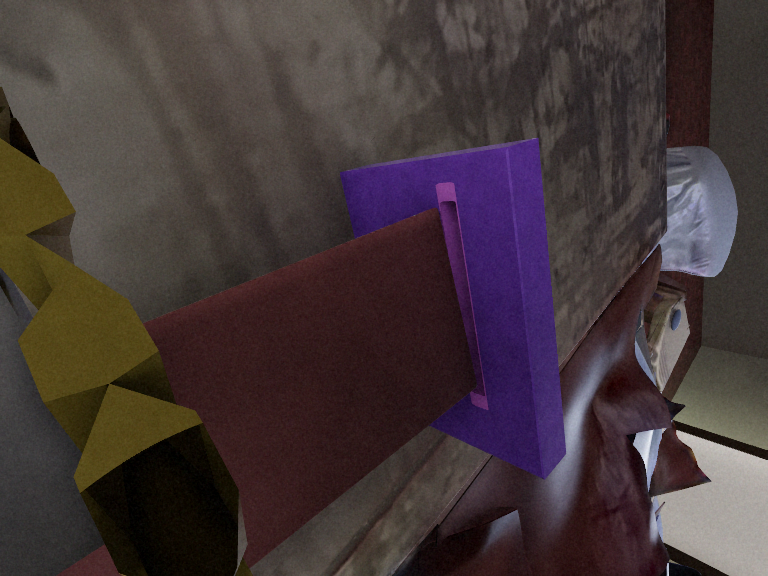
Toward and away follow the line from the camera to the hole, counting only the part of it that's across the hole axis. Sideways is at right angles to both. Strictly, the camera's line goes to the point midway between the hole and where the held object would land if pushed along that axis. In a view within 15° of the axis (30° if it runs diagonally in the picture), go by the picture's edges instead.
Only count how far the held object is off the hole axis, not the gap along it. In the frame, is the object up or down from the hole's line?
It's up from the line in the frame.
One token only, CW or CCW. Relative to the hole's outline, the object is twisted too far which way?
CCW
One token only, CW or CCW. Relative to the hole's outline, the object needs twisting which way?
CW
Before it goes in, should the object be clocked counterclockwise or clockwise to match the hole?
clockwise
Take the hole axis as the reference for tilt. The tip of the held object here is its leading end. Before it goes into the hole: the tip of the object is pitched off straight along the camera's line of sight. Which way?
Toward the lens
